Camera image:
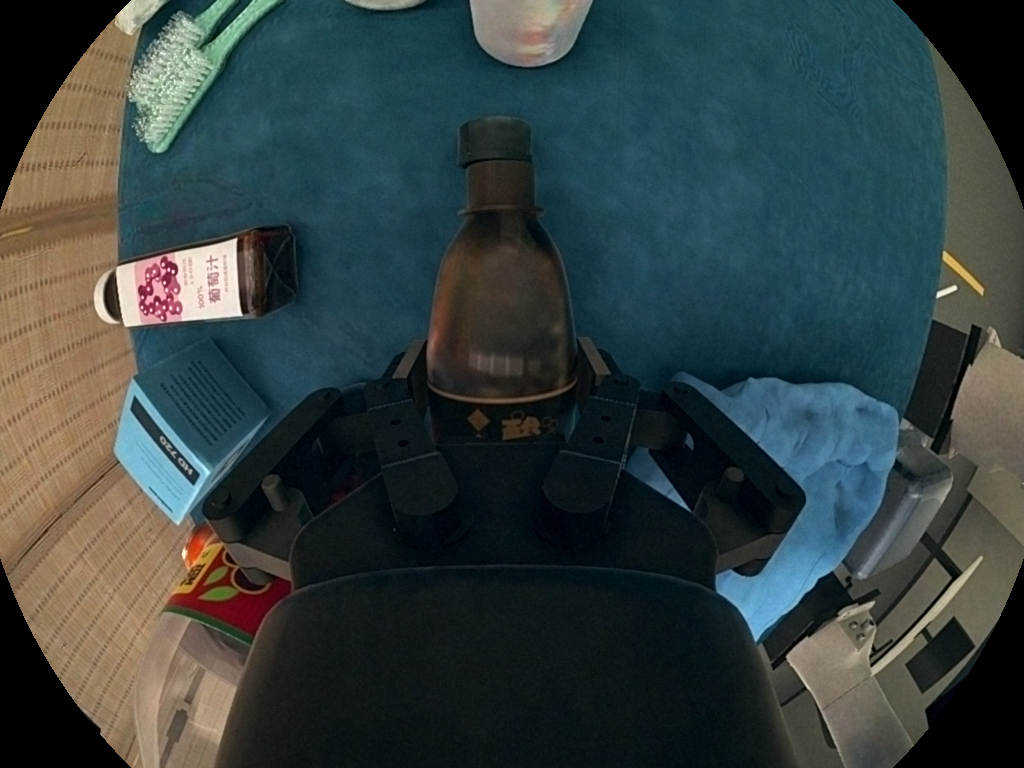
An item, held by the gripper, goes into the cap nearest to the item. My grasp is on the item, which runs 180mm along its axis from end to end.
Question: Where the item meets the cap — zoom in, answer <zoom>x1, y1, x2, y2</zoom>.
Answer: <zoom>330, 60, 690, 420</zoom>
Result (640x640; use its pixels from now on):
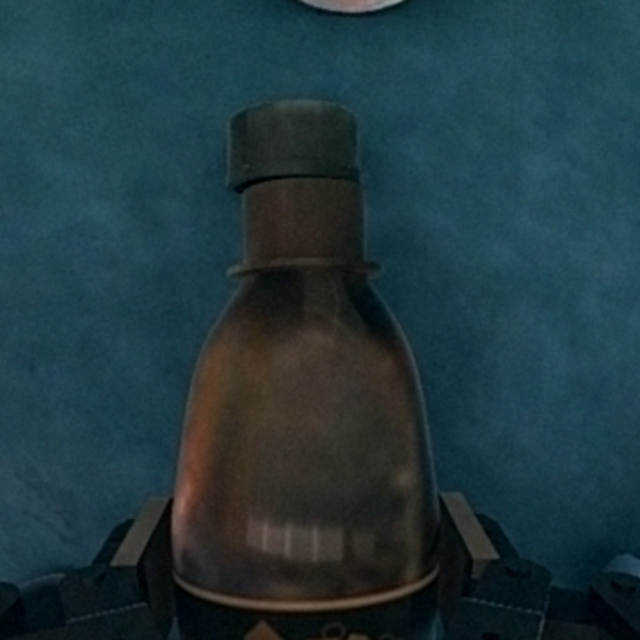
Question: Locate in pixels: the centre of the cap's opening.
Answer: (293, 186)
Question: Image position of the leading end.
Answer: (303, 192)
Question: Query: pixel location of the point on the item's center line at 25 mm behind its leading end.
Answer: (304, 307)
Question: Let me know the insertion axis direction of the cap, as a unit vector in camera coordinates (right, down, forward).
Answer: [-0.01, -0.92, -0.39]
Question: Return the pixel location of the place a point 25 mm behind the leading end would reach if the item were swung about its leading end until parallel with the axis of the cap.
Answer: (305, 307)
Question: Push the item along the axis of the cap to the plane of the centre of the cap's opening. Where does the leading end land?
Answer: (303, 170)
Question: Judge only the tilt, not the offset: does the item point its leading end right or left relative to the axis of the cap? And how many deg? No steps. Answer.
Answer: 0°
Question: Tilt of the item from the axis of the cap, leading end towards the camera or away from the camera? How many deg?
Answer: 4° away
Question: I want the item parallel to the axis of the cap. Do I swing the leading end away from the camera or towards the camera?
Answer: towards
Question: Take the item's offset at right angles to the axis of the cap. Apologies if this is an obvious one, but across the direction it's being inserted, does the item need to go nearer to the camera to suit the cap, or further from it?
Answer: further
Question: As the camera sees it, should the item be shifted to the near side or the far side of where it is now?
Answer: the far side
